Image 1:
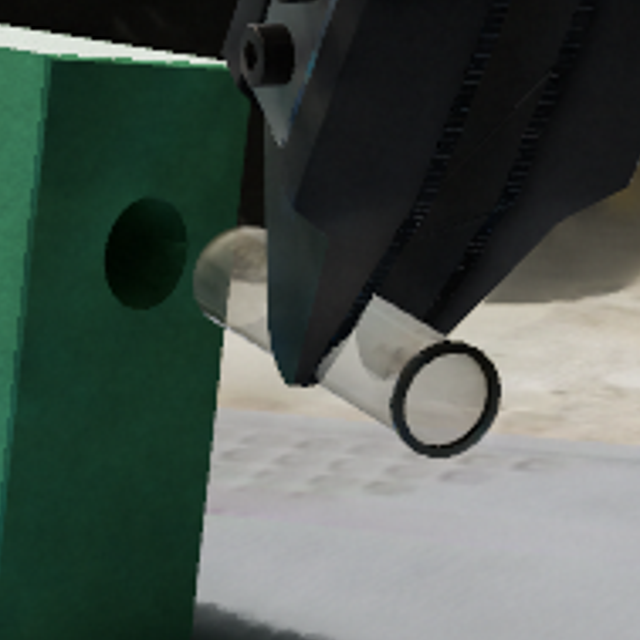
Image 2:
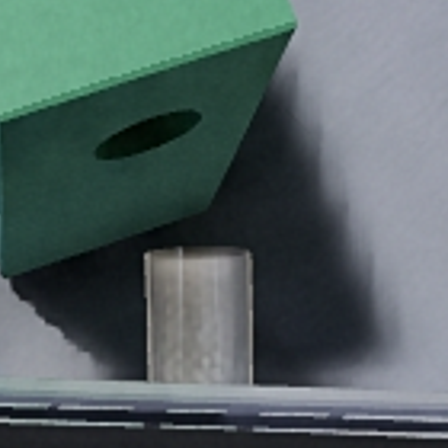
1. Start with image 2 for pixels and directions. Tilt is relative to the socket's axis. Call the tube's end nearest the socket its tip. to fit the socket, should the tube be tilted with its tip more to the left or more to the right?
left
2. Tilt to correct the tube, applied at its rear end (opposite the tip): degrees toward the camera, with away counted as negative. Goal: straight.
3°
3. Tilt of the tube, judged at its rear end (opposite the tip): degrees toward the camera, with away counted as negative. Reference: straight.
-3°
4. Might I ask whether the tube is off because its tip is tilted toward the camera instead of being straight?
Yes
